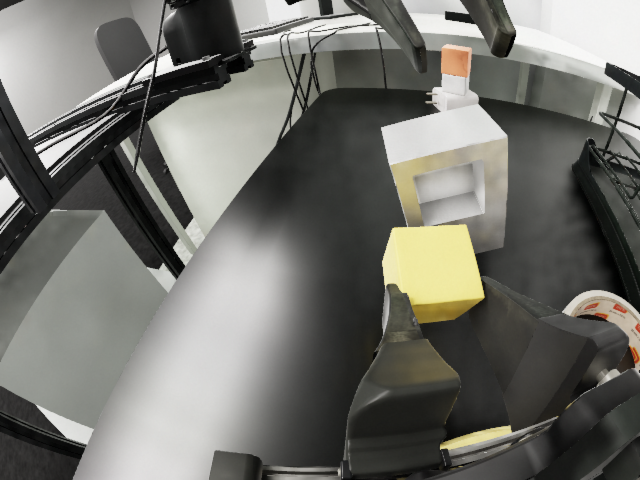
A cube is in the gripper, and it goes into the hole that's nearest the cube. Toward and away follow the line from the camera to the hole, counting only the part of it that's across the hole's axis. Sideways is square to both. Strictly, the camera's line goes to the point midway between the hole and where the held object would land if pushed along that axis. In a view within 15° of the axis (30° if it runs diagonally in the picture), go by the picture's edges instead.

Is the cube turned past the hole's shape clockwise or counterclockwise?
clockwise

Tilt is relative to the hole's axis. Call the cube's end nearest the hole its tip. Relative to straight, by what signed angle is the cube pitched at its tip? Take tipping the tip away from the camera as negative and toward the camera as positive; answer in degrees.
+15°

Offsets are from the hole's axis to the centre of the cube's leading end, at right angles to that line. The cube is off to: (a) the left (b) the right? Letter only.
a
